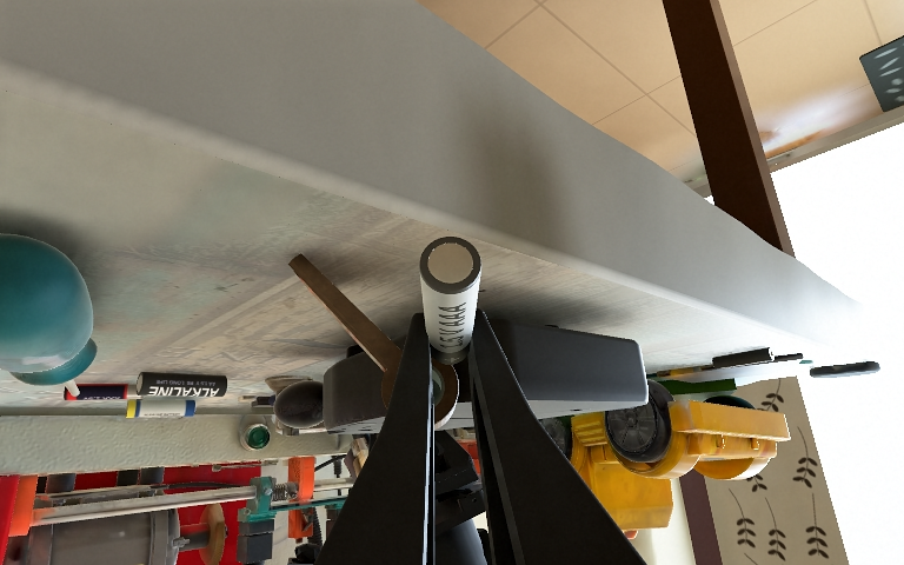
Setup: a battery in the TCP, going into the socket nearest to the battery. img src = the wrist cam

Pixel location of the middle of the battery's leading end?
(449, 346)
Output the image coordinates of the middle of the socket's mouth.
(420, 387)
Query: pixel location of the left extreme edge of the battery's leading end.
(428, 346)
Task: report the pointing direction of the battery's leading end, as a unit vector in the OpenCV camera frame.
[-0.01, 0.42, 0.91]
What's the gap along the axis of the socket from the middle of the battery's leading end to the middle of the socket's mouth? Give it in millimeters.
Hard to tell when looking along the axis: probably 14 to 29 mm. A look from the side would help.
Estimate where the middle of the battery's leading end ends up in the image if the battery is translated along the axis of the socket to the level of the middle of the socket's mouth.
(448, 360)
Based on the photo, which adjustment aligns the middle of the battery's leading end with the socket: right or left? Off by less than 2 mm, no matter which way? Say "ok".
left
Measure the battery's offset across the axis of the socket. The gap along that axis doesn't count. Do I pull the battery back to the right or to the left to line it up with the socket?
left
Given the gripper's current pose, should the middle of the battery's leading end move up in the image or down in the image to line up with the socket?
down
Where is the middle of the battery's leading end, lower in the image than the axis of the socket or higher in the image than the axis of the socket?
higher
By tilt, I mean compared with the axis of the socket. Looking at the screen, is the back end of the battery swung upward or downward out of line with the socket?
upward
